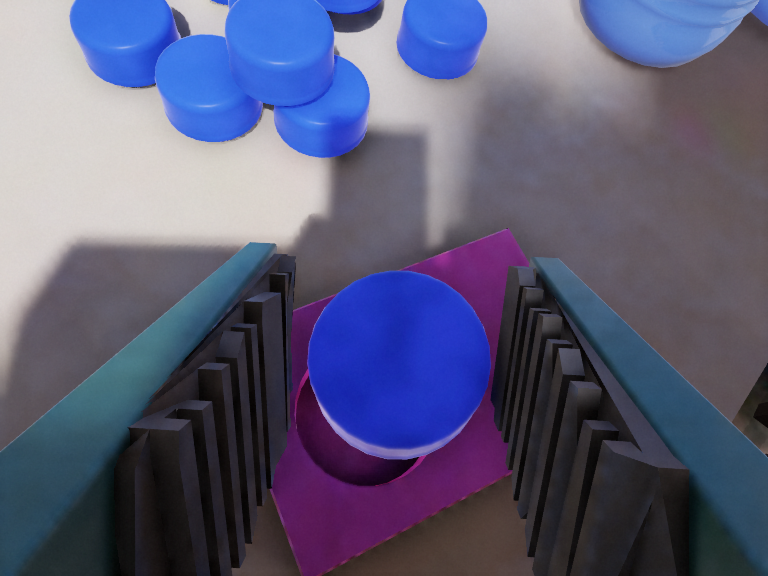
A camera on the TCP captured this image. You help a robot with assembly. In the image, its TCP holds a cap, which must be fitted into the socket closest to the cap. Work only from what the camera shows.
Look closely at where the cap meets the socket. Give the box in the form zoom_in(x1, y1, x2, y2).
zoom_in(230, 260, 520, 550)
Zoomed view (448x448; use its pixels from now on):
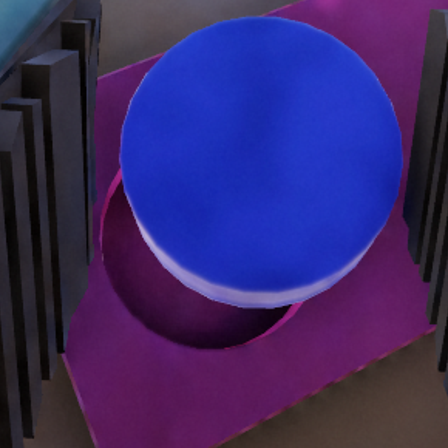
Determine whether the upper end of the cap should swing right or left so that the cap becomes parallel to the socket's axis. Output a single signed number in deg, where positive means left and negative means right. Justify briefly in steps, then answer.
Lower end at [258, 173]
10 mm back along its center line: [260, 150]
If it were straight, that would be at [273, 152]
The difference has a component of 12.3 px left
At about 9.68 px/mm, that's 12.3 / 9.68 = 1.3 mm
Its upper end leans asin(1.3 / 10) = 7° that way, so its lower end points right
So: -7
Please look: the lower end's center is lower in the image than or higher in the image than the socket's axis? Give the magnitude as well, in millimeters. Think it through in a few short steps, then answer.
Lower end at [258, 173], socket at [214, 228]
Gap along the axis ≈ 26.9 mm
Pushed straight in, it lands at [229, 213]
Its miss has a component of 15.4 px up in the image
Scale that way ≈ 7.01 px/mm
Offset = 15.4 / 7.01 = 2.2 mm
So: 2.2 mm higher
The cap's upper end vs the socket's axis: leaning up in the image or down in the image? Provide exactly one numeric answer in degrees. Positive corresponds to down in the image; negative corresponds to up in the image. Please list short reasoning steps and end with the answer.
Lower end at [258, 173]
10 mm back along its center line: [260, 150]
If it were straight, that would be at [273, 152]
The difference has a component of 1.8 px up in the image
At about 9.61 px/mm, that's 1.8 / 9.61 = 0.2 mm
Its upper end leans asin(0.2 / 10) = 1° that way, so its lower end points down in the image
So: -1
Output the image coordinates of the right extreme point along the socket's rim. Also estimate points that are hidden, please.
[324, 230]
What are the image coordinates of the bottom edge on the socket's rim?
[212, 349]
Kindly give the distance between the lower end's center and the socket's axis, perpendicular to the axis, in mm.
3.2
